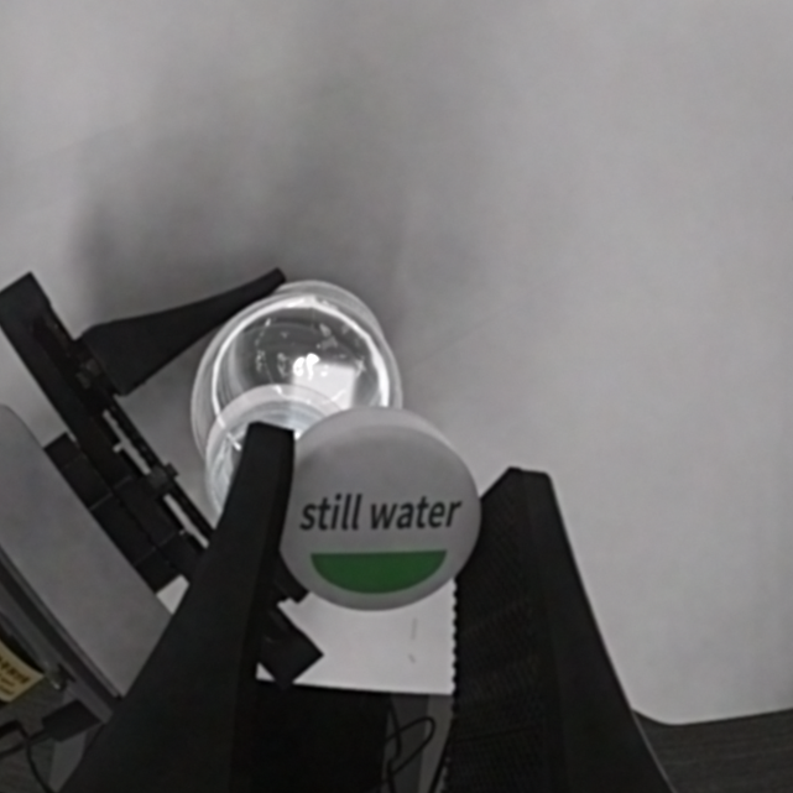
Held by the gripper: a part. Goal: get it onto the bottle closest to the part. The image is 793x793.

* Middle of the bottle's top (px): [275, 486]
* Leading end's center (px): [369, 496]
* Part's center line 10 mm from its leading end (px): [379, 520]
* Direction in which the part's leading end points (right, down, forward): [-0.13, -0.02, 0.99]
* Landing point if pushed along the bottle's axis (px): [366, 470]
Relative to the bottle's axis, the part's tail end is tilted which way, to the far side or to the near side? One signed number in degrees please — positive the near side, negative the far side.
-2
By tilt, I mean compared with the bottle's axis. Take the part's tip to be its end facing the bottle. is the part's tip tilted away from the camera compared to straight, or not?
no
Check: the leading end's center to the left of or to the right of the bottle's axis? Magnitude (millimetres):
16 mm right
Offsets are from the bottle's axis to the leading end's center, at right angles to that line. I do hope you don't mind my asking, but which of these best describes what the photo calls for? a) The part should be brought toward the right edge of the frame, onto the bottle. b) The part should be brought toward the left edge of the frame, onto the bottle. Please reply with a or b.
b
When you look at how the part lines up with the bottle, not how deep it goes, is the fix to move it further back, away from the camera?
Yes
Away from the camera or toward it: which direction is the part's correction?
Away from the camera.
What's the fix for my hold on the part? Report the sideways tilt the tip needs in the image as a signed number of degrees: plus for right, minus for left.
6°
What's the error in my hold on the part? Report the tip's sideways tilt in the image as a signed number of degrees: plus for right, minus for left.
-6°
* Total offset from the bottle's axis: 17 mm
